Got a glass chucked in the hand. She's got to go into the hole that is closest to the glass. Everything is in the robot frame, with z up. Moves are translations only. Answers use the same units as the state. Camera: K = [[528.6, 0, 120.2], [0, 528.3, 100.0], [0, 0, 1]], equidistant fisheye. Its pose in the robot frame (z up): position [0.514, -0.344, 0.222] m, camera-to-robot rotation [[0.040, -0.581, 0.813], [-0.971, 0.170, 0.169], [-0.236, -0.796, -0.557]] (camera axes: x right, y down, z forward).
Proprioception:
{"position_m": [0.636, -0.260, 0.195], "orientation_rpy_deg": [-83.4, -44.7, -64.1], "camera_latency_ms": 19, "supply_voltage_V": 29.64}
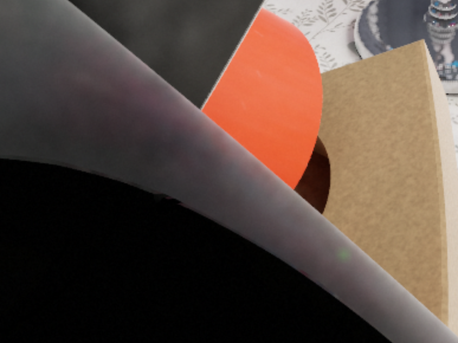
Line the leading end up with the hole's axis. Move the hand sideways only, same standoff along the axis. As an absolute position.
[0.630, -0.244, 0.187]
